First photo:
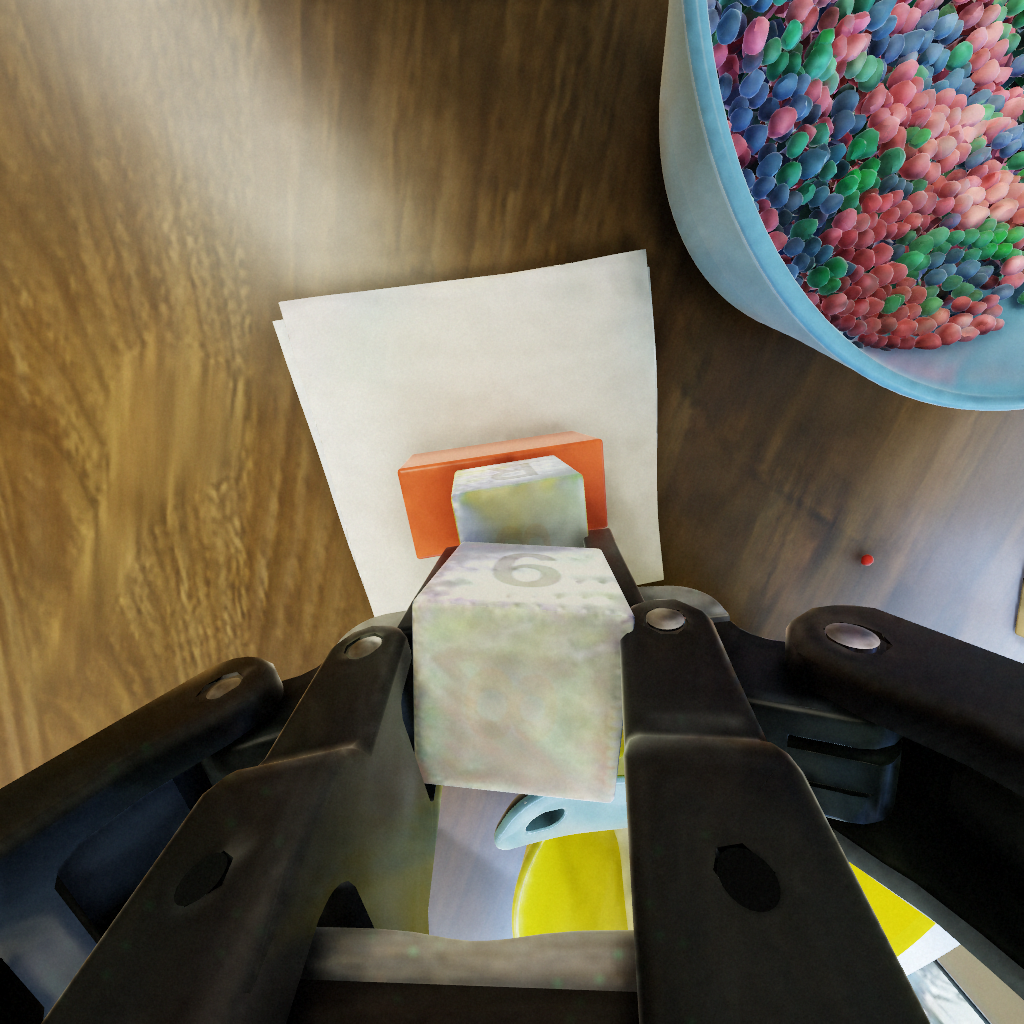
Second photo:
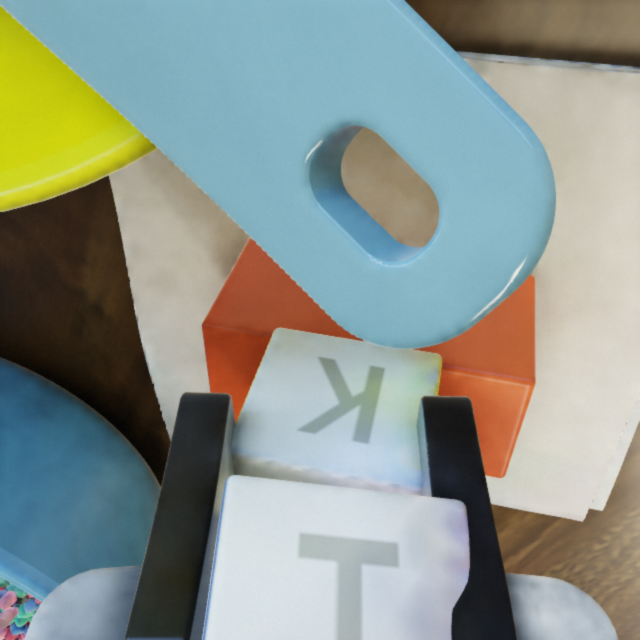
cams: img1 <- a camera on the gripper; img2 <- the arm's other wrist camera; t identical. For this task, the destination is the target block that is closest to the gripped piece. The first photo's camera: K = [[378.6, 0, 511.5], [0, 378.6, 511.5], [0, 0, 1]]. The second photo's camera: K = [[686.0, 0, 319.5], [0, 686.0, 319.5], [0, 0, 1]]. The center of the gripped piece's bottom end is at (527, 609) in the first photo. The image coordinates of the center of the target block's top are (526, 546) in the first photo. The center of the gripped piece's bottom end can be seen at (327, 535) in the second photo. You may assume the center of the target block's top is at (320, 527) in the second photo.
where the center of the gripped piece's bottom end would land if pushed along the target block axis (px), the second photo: (338, 489)
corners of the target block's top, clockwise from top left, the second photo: (221, 451), (426, 491), (406, 594), (236, 556)
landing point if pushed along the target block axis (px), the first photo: (522, 592)
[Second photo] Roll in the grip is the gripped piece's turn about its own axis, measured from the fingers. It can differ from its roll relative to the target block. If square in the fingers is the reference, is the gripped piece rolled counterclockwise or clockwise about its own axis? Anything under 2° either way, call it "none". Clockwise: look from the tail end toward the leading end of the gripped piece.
clockwise
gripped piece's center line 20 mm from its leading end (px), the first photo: (521, 663)
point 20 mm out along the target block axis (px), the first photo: (544, 588)
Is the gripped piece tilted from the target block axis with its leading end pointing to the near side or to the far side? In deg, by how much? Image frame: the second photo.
5° to the near side
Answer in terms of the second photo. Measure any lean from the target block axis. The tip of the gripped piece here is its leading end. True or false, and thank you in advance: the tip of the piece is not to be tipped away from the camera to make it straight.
False
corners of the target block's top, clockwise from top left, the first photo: (449, 495), (584, 473), (594, 591), (473, 615)
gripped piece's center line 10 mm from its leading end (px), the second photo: (324, 611)
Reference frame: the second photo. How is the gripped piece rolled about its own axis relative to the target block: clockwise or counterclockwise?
clockwise
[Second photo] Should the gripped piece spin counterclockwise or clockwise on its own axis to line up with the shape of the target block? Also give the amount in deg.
11° counterclockwise
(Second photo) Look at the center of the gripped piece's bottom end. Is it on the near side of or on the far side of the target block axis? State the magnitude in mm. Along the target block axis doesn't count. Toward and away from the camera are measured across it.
11 mm to the near side
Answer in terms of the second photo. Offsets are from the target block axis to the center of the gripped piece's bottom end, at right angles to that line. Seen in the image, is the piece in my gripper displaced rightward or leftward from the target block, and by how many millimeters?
Rightward, 1 mm
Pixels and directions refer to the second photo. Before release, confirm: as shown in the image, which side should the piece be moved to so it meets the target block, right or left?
Left
